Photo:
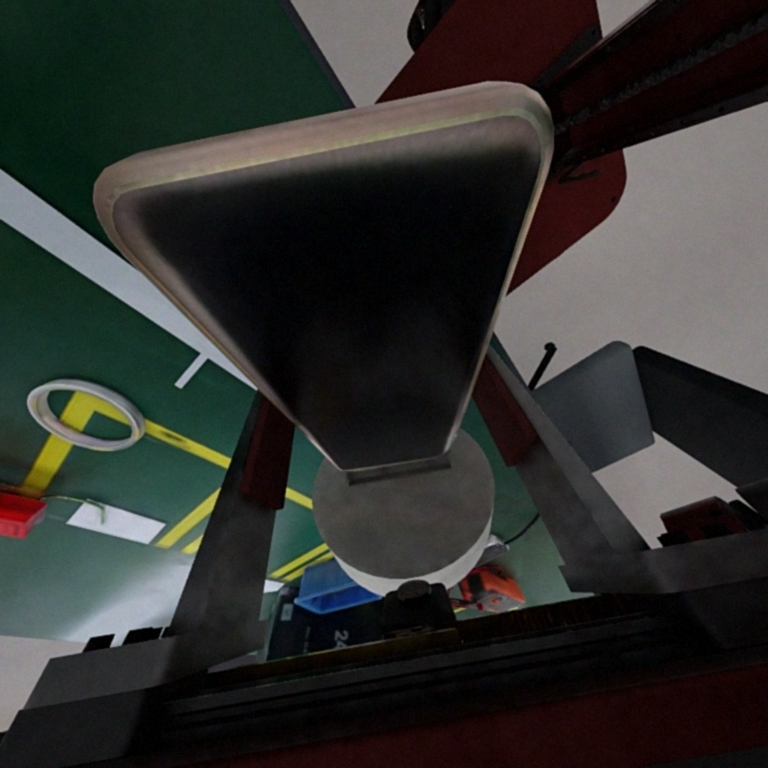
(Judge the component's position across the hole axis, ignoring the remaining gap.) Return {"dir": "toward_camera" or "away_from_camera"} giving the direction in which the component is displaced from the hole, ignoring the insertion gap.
{"dir": "away_from_camera"}
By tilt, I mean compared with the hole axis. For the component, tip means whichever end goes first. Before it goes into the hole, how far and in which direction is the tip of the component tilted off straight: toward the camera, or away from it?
22° away from the camera
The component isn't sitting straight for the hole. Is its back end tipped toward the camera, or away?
Toward
